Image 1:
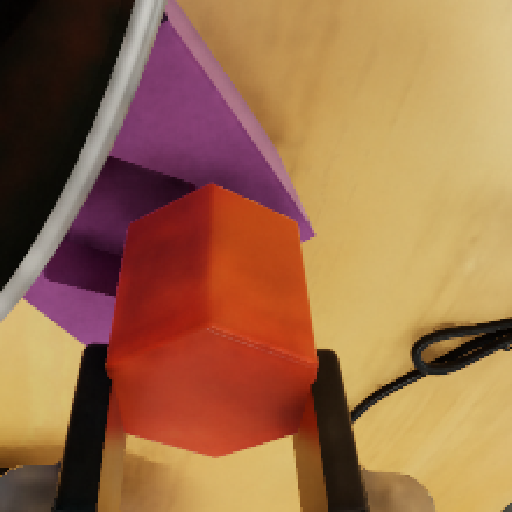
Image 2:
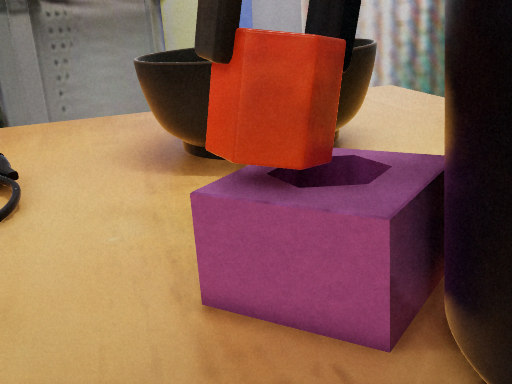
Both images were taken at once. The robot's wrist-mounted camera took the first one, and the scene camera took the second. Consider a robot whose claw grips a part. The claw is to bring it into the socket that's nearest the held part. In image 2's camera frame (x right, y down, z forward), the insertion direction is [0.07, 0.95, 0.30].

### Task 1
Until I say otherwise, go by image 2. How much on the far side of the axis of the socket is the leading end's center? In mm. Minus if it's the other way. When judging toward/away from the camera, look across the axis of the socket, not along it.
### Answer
-7.2

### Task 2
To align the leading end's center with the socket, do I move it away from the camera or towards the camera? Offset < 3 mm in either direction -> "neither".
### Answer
away

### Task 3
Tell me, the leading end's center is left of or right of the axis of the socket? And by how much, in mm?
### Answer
20.3 mm left

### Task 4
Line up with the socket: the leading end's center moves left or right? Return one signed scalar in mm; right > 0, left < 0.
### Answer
20.3

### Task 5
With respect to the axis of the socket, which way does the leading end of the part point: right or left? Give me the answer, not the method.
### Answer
left

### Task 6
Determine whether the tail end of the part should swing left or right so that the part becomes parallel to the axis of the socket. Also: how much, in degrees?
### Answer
9° left

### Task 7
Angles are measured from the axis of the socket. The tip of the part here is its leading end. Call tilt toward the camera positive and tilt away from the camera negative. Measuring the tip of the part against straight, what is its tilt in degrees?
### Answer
+5°

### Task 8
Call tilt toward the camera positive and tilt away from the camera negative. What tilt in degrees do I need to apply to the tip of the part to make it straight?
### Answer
-5°
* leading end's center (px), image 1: [213, 257]
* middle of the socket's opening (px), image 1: [116, 234]
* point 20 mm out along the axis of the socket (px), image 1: [122, 296]
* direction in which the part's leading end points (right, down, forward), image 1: [-0.03, -0.74, 0.67]
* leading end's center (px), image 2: [268, 156]
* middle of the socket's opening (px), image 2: [328, 170]
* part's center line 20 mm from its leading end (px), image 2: [274, 96]
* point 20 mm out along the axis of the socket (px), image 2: [326, 112]
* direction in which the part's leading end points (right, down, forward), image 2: [-0.09, 0.97, 0.23]
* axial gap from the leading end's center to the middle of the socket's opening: 7.7 mm
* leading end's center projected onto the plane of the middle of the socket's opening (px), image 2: [269, 179]
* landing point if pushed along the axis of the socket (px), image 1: [208, 235]

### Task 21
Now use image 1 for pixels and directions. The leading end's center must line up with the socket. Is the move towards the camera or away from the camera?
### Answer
towards

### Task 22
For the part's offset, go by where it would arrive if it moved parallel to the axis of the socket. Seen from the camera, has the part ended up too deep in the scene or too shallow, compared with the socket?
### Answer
Too deep

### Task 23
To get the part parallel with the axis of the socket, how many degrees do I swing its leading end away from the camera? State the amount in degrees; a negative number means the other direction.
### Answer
-1

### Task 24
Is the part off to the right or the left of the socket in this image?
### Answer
The right

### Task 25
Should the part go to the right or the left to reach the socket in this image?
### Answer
The left
